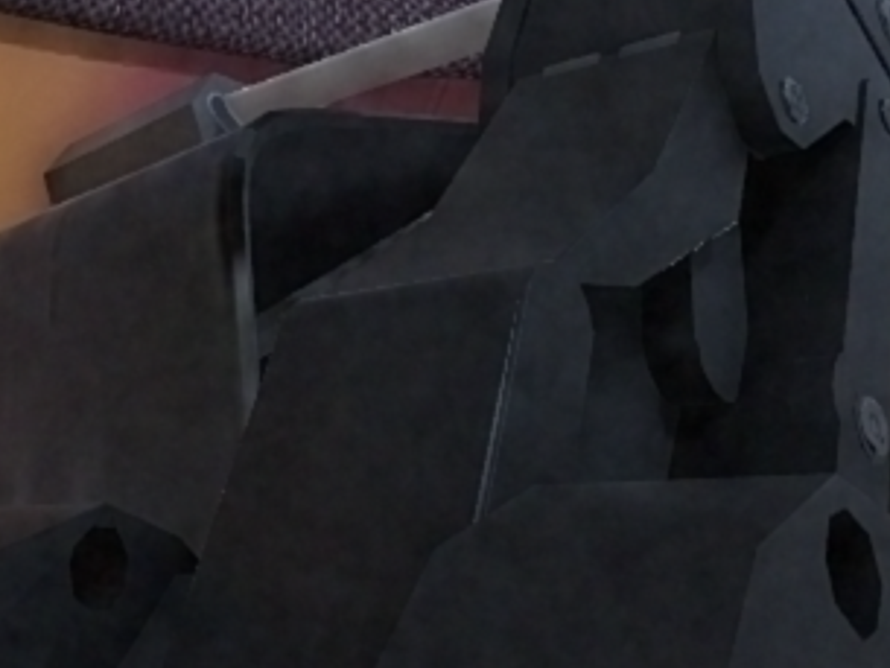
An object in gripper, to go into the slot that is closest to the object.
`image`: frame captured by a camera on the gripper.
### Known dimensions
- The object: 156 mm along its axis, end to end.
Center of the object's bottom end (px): x=236, y=113

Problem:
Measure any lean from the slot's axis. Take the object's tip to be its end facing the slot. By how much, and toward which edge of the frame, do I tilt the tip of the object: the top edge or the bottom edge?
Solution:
4° toward the bottom edge

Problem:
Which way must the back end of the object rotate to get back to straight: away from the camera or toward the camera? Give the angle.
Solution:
Toward the camera, 4°

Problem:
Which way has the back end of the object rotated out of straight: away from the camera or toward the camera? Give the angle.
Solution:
Away from the camera, 4°
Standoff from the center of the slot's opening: 4.4 mm
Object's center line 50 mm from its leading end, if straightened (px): x=418, y=30
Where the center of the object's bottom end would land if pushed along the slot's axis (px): x=222, y=120
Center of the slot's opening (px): x=229, y=117

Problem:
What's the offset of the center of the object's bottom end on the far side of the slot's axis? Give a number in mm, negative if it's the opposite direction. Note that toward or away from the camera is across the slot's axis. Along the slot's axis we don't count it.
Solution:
-1.8

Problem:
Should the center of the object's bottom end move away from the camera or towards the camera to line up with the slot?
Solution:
Away
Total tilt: 6°
